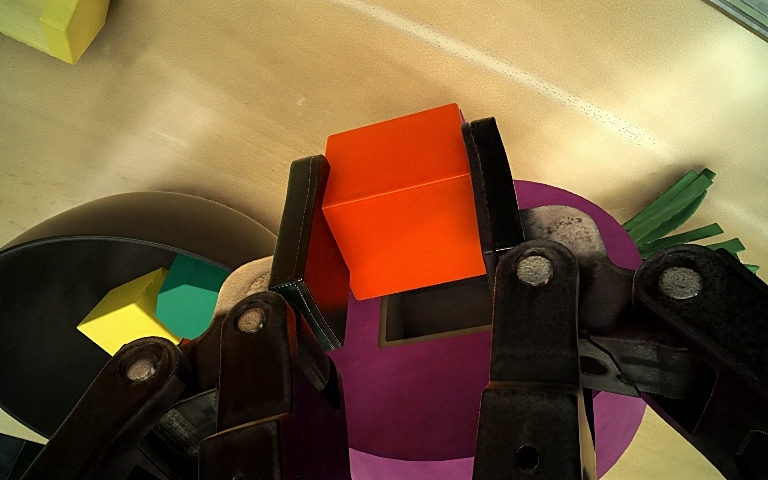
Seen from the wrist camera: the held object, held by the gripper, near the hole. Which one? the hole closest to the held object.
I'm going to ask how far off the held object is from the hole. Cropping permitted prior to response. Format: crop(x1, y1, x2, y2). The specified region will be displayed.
crop(240, 30, 690, 480)
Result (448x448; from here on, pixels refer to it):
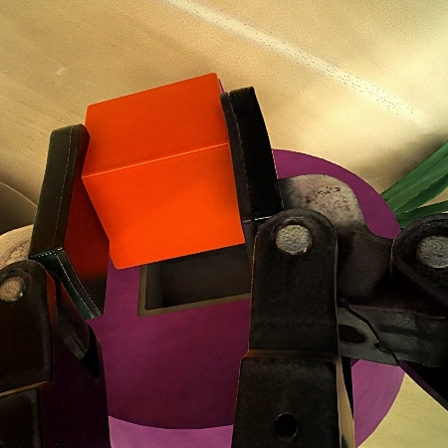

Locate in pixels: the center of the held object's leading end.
[180, 214]

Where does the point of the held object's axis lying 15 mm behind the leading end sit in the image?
[165, 165]

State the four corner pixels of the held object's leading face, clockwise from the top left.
[119, 190], [237, 163], [255, 242], [115, 272]

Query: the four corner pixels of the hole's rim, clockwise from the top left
[149, 229], [257, 207], [271, 289], [144, 310]

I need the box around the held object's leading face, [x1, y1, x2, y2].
[115, 163, 255, 272]

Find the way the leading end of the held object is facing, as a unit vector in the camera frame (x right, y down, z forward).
[0.28, 0.75, 0.60]

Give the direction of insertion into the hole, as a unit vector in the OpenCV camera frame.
[0.30, 0.75, 0.60]

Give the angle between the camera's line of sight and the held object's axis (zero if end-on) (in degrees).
52°

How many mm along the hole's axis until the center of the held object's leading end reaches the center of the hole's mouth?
25.3 mm

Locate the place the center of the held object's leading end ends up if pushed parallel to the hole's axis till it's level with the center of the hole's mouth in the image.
[204, 282]

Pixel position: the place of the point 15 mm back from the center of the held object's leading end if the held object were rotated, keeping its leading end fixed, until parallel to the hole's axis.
[163, 166]

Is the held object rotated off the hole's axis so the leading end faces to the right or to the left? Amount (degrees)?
Left, 1°

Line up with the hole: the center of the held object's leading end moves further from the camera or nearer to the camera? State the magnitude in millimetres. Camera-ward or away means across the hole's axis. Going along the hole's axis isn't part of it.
Further, 10.0 mm

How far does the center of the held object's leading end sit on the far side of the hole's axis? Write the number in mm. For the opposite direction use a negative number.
-10.0

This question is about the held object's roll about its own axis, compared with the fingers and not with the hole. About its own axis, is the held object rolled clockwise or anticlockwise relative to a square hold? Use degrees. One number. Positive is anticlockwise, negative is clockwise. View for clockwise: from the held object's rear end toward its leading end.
3

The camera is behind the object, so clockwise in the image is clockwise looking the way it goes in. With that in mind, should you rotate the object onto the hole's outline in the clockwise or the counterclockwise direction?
Rotate it in the clockwise direction.

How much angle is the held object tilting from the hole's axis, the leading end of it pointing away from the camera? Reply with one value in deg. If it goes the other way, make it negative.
0

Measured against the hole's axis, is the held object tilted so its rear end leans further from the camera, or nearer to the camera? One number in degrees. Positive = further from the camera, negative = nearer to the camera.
0
